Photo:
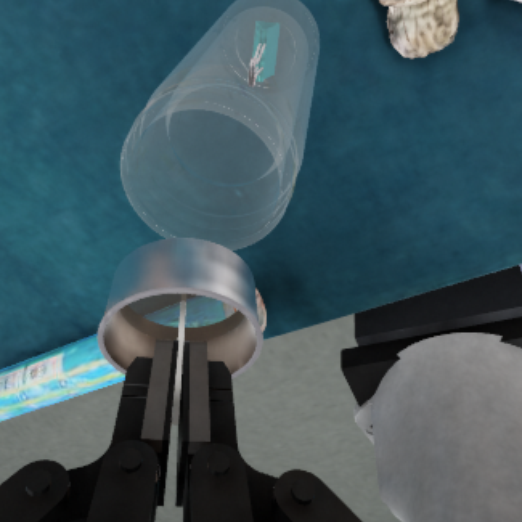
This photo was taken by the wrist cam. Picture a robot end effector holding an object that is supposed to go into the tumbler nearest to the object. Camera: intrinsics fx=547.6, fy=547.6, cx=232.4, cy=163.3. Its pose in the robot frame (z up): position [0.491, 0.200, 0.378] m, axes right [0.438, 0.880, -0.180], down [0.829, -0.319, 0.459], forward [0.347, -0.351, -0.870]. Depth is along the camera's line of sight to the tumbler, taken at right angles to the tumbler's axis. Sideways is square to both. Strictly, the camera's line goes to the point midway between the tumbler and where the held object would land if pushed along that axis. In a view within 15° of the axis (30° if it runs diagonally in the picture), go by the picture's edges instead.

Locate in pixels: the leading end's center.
[184, 287]
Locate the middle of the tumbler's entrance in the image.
[202, 182]
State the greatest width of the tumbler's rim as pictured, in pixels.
154 px
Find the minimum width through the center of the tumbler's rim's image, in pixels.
130 px
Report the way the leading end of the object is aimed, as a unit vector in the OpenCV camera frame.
[-0.02, -0.60, 0.80]
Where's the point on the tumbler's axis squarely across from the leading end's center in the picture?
[185, 219]
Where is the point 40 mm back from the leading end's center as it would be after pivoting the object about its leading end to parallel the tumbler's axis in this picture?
[146, 383]
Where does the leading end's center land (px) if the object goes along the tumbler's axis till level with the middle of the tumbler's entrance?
[200, 246]
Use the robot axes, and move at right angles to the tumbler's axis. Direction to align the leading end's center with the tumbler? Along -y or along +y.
+y
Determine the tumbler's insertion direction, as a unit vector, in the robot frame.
[0.00, 0.00, -1.00]
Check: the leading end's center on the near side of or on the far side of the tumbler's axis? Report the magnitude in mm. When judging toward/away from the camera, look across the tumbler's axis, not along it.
far side, 26.6 mm
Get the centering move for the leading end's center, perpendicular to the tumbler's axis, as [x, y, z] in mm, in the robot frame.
[-24.3, 13.8, 0.0]
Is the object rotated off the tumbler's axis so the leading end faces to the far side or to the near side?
near side
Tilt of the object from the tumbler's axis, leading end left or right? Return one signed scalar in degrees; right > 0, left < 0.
-14
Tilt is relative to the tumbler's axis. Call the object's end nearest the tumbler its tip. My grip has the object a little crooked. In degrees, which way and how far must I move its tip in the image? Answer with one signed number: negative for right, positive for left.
-14°
